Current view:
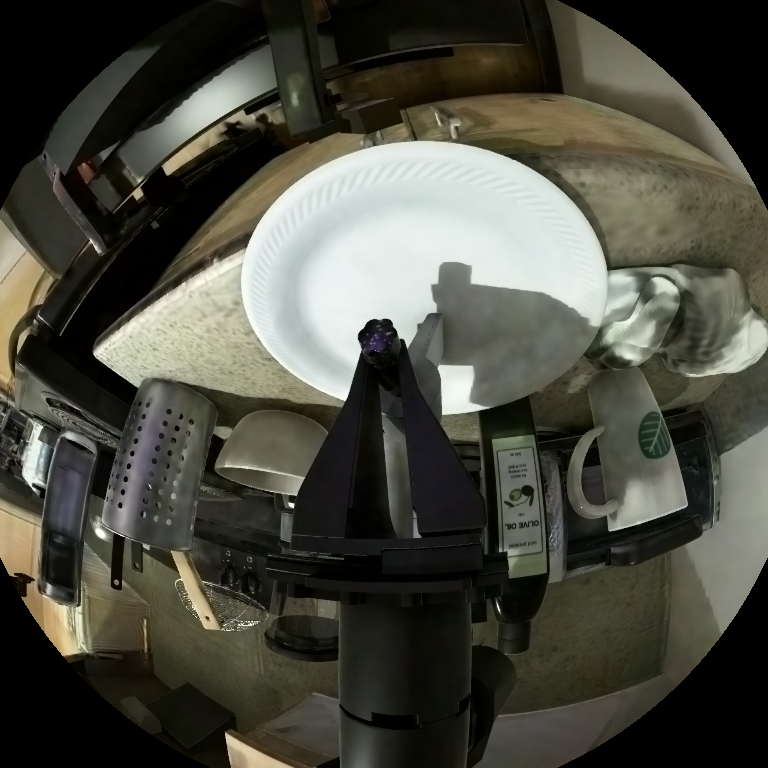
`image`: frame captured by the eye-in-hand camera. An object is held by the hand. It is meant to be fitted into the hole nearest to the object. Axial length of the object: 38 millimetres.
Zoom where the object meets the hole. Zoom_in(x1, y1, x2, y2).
zoom_in(310, 260, 480, 430)
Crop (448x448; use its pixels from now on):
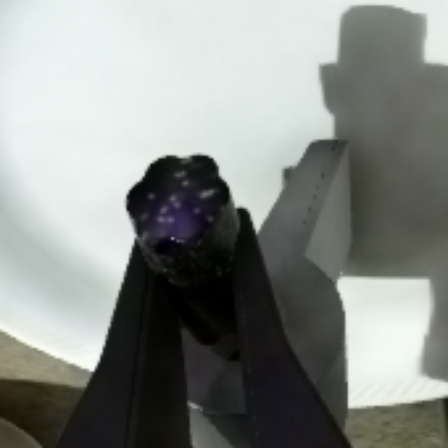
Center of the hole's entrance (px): (244, 322)
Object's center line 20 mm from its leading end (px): (198, 255)
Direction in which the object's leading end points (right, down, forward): [0.18, 0.39, 0.90]
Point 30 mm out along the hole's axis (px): (220, 230)
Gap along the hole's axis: 11.1 mm
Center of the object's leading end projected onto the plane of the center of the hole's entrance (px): (225, 336)
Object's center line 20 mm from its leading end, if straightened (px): (196, 241)
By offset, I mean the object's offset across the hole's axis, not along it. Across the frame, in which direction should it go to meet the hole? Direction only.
right
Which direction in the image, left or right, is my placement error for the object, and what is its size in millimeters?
Left, 4.2 mm
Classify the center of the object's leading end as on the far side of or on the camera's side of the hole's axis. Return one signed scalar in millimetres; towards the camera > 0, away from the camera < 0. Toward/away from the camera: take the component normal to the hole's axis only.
1.8
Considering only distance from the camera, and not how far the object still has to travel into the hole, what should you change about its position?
Move it farther from the camera
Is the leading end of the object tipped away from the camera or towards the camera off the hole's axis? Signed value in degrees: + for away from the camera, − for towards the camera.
8
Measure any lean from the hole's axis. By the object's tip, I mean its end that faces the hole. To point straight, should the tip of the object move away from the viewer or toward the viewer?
toward
